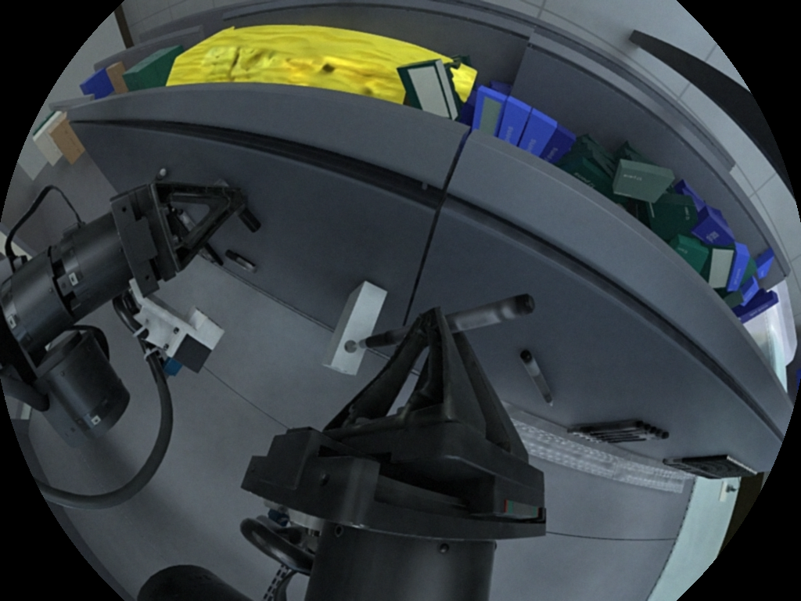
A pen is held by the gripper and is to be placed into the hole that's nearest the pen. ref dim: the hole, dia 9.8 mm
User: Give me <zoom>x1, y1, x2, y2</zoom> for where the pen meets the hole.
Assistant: <zoom>300, 310, 400, 410</zoom>
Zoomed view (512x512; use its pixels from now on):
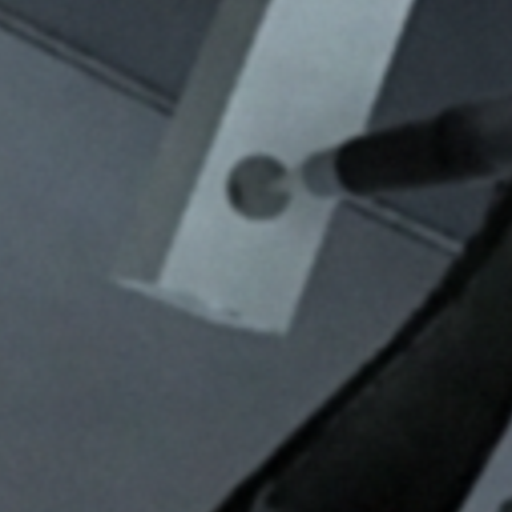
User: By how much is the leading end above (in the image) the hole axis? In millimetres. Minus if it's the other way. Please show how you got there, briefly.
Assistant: Leading end at (267, 187), hole at (259, 187)
Gap along the axis ≈ 2.7 mm
Pushed straight in, it lands at (262, 188)
Its miss has a component of 0.8 px down in the image
Scale that way ≈ 6.79 px/mm
Offset = 0.8 / 6.79 = 0.1 mm
=> -0.1
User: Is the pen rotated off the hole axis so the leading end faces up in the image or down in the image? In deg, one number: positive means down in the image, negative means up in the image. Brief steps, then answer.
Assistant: Leading end at (267, 187)
50 mm back along its center line: (486, 139)
If it were straight, that would be at (378, 166)
The difference has a component of 33.1 px up in the image
At about 8.67 px/mm, that's 33.1 / 8.67 = 3.8 mm
Its tail end leans asin(3.8 / 50) = 4° that way, so its leading end points down in the image
=> 4
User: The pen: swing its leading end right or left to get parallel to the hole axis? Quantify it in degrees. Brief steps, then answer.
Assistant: Leading end at (267, 187)
50 mm back along its center line: (486, 139)
If it were straight, that would be at (378, 166)
The difference has a component of 115.4 px right
At about 8.23 px/mm, that's 115.4 / 8.23 = 14.0 mm
Its tail end leans asin(14.0 / 50) = 16° that way, so its leading end points left
=> right, 16°
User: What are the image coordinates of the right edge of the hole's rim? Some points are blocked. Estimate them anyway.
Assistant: (292, 189)
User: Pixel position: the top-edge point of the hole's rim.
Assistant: (260, 153)
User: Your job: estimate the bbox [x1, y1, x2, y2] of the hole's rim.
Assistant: [226, 154, 292, 221]
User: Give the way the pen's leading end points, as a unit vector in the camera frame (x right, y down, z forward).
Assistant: [-0.65, 0.24, 0.72]
